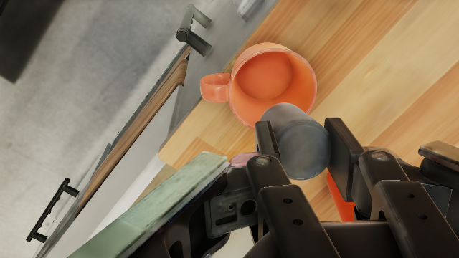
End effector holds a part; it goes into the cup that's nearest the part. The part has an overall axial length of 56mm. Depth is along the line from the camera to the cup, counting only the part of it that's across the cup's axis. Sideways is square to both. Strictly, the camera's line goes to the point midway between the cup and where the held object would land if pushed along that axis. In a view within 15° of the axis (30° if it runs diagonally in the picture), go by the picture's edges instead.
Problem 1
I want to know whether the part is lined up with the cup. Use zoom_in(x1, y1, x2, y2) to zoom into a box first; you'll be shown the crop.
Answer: zoom_in(170, 0, 390, 220)
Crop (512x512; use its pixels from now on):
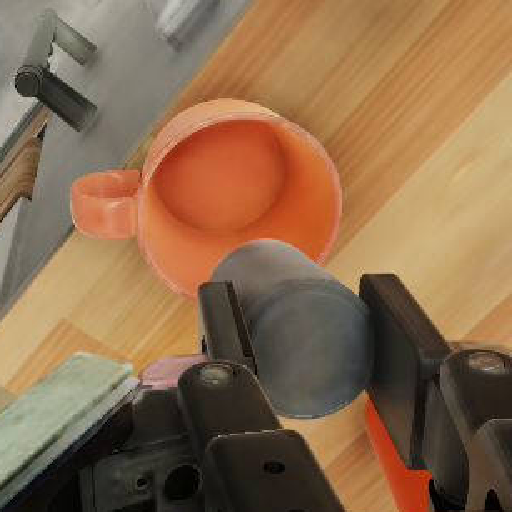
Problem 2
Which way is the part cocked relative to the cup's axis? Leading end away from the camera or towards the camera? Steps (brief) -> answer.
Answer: If it were straight, the part would be seen about 29° from end-on
It's seen about 15° from end-on
Its tail end leans 29 - 15 = 14° towards the camera, so its leading end points away from the camera
Final answer: away
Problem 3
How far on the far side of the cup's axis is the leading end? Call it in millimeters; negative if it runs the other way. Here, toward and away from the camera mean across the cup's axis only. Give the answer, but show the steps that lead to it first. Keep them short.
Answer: Leading end at (262, 295), cup at (238, 216)
Gap along the axis ≈ 35.0 mm
Pushed straight in, it lands at (240, 240)
Its miss has a component of 22.9 px away from the camera
Scale that way ≈ 3.25 px/mm
Offset = 22.9 / 3.25 = 7.0 mm
Final answer: 7.0
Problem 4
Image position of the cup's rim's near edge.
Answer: (202, 128)
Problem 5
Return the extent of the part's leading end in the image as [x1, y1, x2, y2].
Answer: [205, 238, 319, 350]
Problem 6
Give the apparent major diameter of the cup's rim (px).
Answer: 197 px
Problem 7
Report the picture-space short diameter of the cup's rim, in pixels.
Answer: 179 px
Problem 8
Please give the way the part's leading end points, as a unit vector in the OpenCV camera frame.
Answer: [-0.01, -0.20, 0.98]
